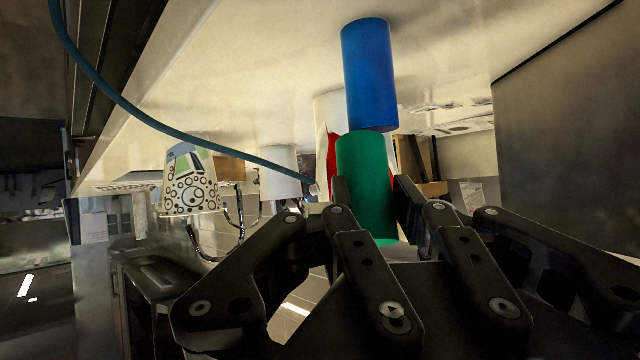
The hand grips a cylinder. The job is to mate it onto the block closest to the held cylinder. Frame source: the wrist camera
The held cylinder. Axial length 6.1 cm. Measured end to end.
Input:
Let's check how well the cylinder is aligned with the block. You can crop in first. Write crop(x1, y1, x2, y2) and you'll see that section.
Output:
crop(290, 90, 450, 250)
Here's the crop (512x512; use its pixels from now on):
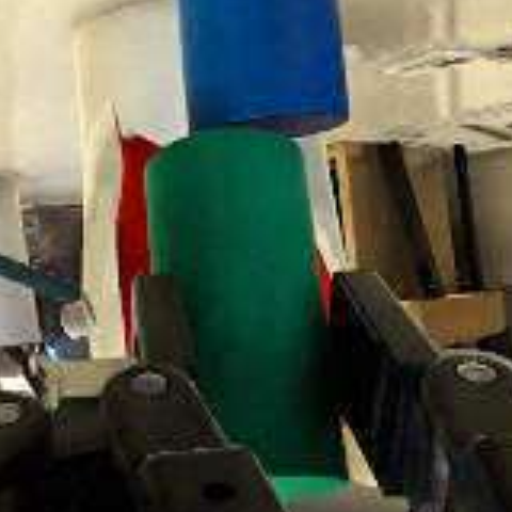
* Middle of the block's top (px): (268, 131)
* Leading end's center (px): (223, 165)
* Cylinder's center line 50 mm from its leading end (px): (251, 429)
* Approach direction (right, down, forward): [-0.09, -1.00, 0.02]
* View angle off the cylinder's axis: 62.8°
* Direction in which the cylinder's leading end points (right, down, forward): [-0.05, -0.93, 0.35]
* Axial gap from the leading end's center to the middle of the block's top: 5.5 mm
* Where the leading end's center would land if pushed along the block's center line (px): (220, 136)
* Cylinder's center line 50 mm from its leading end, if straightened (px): (248, 432)
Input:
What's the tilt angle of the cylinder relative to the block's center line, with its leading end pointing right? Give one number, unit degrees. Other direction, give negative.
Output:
-1.2
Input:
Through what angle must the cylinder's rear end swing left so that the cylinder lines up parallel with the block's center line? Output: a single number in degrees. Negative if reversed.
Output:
1.2
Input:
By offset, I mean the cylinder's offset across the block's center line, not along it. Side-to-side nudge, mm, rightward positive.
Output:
8.8 mm
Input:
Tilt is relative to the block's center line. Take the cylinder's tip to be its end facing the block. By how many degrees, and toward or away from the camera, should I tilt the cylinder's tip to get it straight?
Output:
19.8 degrees, toward the camera.
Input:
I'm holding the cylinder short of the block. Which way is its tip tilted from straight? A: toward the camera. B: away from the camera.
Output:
B
